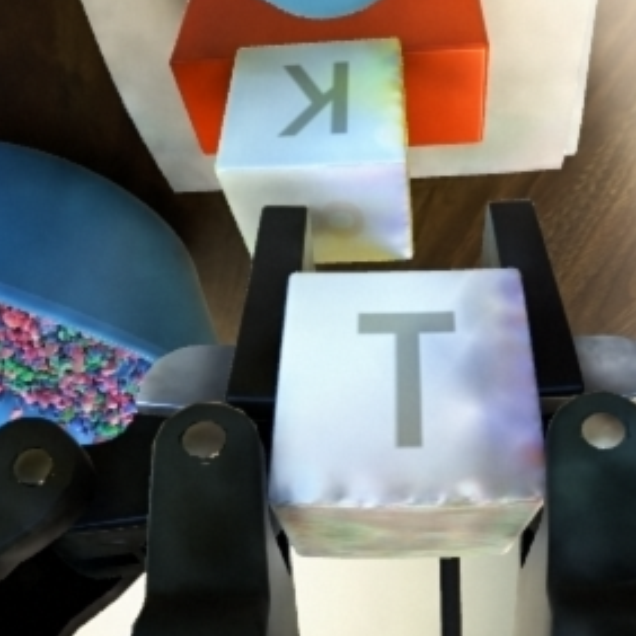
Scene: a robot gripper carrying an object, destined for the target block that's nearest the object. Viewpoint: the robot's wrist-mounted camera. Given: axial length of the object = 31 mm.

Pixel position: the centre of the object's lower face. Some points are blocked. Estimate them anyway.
(402, 327)
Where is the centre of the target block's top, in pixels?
(321, 221)
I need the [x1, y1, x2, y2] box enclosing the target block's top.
[212, 162, 413, 266]
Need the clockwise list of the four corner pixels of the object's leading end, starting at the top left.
(287, 266), (521, 263), (493, 371), (308, 373)
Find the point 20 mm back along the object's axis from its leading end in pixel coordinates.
(404, 458)
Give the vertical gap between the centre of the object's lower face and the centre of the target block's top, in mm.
21.1 mm
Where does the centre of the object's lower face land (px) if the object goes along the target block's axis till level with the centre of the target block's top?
(399, 206)
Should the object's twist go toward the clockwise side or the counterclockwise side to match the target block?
counterclockwise
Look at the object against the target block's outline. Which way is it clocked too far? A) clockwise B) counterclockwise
A
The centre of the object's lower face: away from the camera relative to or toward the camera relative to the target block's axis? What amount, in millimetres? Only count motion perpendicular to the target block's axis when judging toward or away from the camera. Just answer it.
toward, 4.5 mm
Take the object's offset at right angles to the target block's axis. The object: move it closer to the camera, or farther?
Farther
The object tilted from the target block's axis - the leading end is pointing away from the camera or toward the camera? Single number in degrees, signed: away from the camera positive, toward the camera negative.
+6
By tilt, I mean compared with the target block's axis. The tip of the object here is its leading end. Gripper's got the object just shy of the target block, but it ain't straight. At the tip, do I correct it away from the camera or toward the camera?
Toward
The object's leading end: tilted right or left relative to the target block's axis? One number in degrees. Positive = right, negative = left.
+1
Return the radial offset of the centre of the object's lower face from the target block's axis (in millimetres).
13.4 mm
